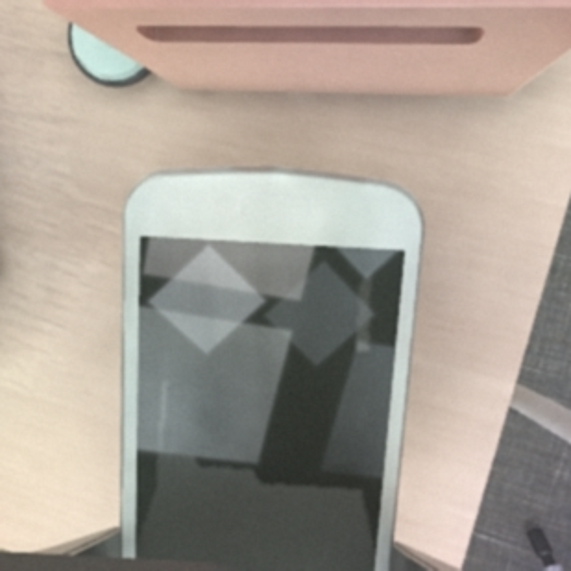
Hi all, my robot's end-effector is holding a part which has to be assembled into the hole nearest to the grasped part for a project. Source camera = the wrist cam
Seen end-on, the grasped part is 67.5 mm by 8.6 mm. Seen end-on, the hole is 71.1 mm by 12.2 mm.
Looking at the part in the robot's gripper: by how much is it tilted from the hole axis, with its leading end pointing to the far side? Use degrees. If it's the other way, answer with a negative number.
-6

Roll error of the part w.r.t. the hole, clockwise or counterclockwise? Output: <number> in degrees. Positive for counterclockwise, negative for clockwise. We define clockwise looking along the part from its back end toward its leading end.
-9

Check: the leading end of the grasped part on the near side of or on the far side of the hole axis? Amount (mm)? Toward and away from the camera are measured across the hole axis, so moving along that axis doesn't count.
6.0 mm to the far side

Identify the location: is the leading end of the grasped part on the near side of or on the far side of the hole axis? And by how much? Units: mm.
6.0 mm to the far side
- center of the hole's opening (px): (302, 35)
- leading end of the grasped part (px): (276, 165)
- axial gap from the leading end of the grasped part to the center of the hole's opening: 26.9 mm
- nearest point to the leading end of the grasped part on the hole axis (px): (294, 165)
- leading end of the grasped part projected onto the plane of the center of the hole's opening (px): (283, 42)
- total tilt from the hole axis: 6°
